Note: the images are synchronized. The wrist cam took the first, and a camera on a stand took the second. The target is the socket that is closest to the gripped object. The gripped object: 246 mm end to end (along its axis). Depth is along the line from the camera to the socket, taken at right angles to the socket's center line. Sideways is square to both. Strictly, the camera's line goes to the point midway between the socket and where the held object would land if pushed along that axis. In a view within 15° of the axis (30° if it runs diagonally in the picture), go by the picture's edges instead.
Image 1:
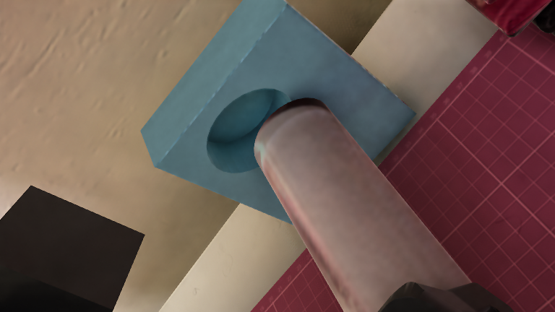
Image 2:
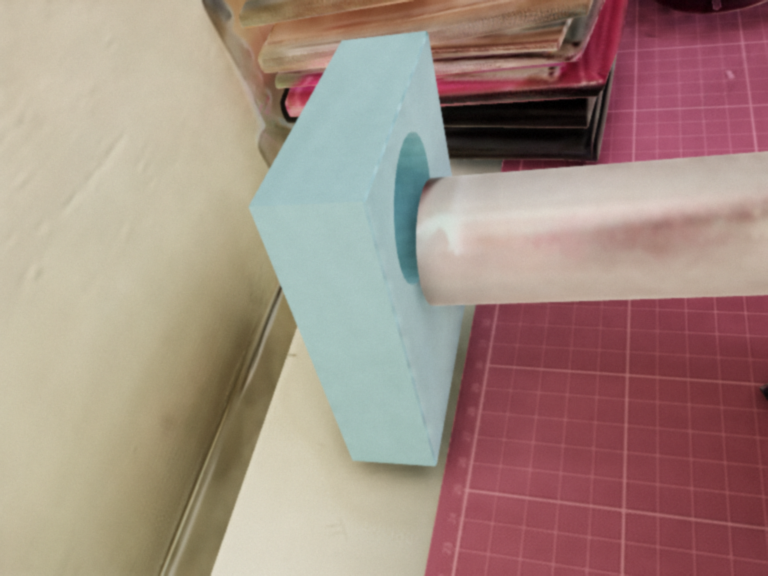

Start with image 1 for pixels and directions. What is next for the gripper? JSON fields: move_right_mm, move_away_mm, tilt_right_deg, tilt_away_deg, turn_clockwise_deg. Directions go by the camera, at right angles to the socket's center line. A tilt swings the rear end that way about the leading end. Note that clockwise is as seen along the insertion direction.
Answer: {"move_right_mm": -15.1, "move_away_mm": -16.2, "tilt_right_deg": 1, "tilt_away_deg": 2, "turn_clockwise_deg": 0}
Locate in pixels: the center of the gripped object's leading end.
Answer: (292, 136)
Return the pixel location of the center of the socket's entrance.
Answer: (251, 132)
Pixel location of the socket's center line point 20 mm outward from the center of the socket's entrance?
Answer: (268, 158)
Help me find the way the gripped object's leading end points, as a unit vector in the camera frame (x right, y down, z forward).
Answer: [-0.36, -0.58, 0.73]
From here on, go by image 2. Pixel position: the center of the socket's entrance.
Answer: (414, 208)
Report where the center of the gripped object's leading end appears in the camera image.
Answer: (433, 241)
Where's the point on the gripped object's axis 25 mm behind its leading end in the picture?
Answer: (511, 236)
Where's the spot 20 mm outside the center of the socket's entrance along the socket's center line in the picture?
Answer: (482, 205)
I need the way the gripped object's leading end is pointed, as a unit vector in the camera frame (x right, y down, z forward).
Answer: [-0.95, 0.03, 0.32]
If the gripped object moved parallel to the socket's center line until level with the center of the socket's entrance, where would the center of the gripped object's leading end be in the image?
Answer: (430, 241)
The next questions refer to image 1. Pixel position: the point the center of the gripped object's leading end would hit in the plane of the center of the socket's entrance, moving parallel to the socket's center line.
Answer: (292, 135)
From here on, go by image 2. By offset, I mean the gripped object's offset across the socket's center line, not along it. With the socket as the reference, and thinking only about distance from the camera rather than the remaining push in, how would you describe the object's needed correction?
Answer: Closer to the camera
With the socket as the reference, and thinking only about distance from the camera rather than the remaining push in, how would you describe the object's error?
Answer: Further from the camera than the target
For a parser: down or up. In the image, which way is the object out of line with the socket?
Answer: down
